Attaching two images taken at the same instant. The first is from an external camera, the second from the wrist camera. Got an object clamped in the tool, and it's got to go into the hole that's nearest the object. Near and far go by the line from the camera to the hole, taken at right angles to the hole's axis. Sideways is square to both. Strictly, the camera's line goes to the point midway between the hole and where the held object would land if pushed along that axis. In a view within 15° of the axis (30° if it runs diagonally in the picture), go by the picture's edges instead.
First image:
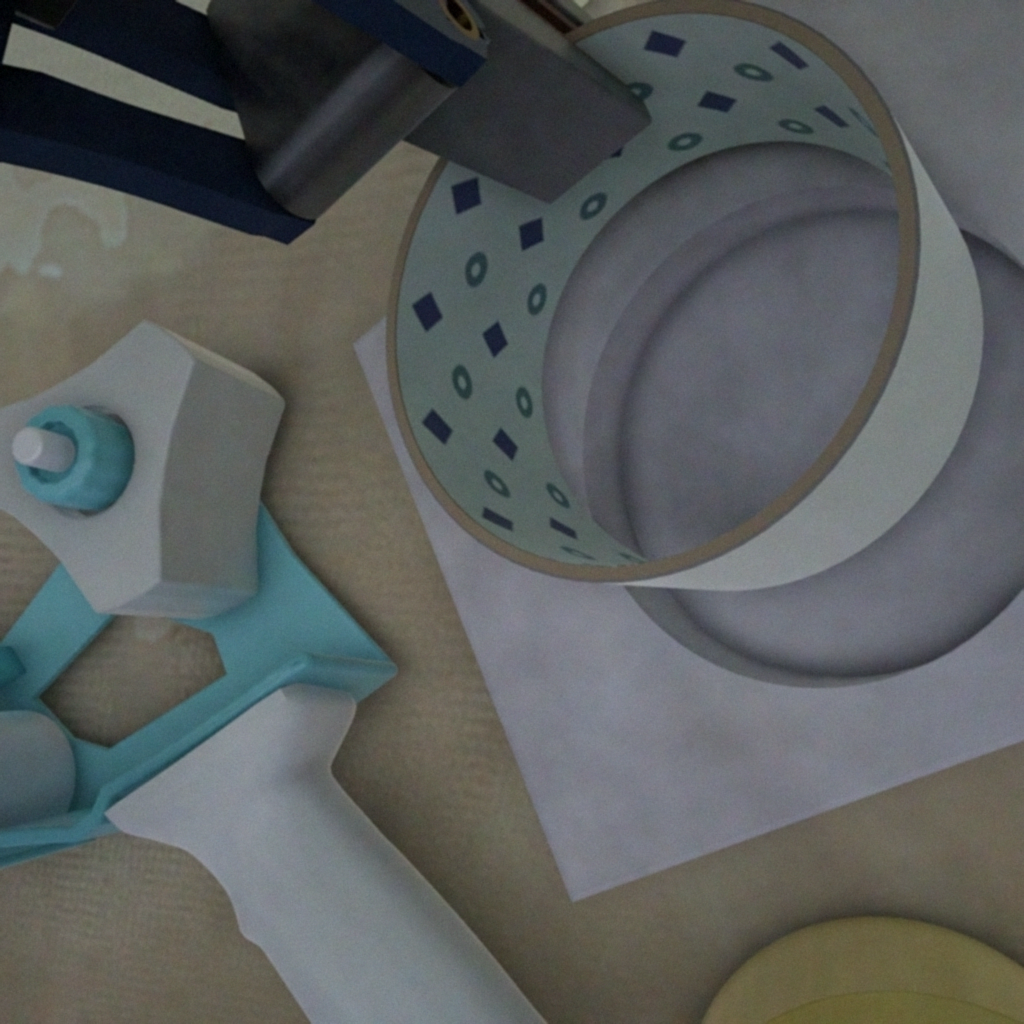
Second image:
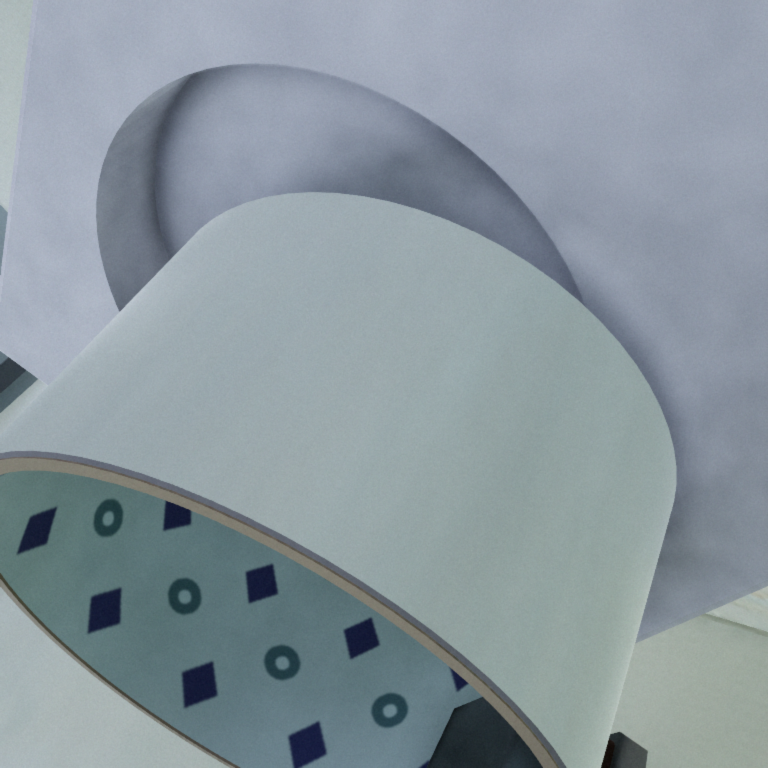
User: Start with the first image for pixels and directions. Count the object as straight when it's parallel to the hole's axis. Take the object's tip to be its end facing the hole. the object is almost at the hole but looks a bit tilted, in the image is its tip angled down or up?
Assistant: its tip is angled down.
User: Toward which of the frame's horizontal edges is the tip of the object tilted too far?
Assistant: Toward the bottom edge
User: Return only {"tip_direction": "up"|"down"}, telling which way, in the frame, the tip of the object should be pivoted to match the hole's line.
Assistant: {"tip_direction": "up"}
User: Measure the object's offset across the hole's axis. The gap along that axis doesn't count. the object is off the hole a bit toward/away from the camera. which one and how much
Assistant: away, 14 mm
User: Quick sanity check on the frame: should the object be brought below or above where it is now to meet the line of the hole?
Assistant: Below
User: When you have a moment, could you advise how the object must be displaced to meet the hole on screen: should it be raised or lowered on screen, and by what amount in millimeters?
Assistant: Lowered, 10 mm
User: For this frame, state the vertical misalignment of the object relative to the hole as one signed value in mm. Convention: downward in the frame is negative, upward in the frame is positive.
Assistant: +10 mm
